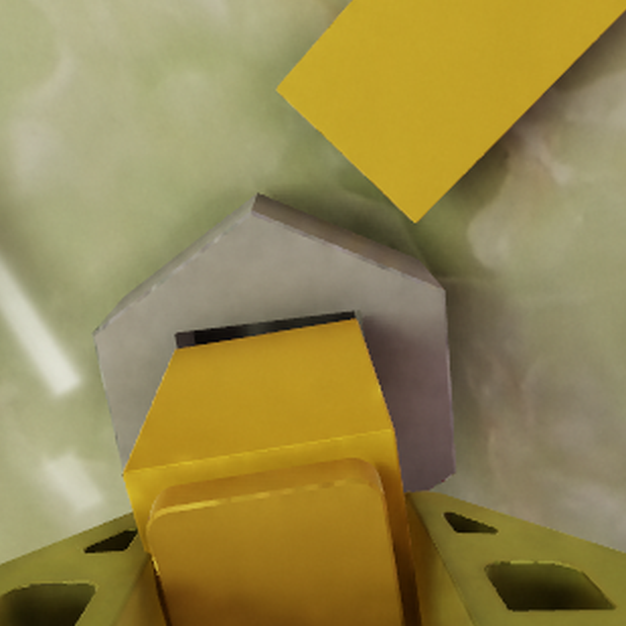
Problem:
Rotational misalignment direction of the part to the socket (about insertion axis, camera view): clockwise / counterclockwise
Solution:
counterclockwise
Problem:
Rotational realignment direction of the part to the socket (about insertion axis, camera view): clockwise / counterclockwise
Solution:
clockwise
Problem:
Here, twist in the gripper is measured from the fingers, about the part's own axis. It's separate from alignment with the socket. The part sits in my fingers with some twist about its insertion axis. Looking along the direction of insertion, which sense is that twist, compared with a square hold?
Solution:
Counterclockwise
